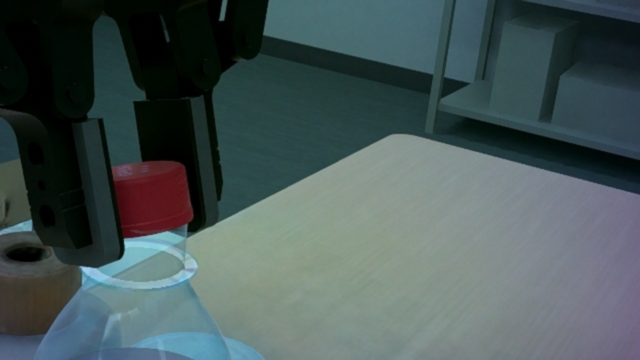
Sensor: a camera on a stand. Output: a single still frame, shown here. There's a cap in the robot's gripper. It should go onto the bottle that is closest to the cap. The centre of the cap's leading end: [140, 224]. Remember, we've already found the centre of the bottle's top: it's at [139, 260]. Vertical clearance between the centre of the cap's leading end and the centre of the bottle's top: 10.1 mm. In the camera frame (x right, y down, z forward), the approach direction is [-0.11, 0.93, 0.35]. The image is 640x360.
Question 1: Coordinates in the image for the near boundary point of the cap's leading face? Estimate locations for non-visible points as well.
[137, 237]

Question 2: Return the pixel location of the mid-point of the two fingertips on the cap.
[136, 218]

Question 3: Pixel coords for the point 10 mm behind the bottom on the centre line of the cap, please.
[134, 188]

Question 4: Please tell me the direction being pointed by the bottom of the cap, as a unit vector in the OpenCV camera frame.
[0.11, 0.97, 0.20]

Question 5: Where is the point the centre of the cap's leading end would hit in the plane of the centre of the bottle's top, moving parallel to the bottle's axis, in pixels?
[138, 258]

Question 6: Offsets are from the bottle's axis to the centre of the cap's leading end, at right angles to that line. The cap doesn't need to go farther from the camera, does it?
No, it doesn't.

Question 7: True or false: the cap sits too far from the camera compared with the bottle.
True

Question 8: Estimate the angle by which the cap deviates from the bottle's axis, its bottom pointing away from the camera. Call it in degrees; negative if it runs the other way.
-11

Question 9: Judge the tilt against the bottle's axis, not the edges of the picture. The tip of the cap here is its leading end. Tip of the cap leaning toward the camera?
Yes

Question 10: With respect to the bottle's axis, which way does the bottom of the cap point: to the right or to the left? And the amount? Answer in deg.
right, 11°

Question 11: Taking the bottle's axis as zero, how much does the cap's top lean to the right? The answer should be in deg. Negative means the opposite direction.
-11
